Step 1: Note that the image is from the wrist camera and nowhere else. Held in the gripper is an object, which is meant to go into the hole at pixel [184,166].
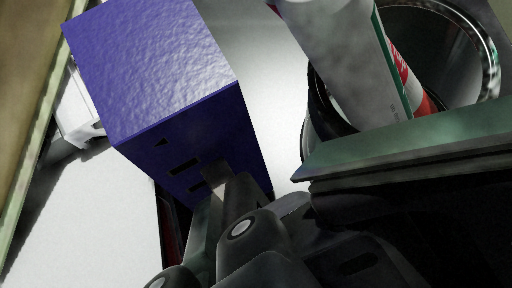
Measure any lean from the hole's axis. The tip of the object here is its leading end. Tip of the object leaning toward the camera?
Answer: Yes

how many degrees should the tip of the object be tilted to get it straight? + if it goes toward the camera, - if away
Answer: -8.2°

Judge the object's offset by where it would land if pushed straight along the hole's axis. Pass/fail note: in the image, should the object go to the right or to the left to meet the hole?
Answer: To the left

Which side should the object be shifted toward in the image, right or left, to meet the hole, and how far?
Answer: Left, 7.2 mm

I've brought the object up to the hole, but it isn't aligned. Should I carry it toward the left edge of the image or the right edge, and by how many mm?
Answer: The left edge, 7.2 mm

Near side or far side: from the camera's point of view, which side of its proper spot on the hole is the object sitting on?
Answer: Near side

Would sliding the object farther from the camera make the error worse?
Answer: No

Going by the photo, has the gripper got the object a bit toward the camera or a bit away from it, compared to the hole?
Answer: A bit toward the camera, 1.4 mm.

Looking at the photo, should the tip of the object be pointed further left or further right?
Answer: It should be pointed further right.

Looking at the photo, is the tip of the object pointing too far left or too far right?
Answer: It's pointing too far left.
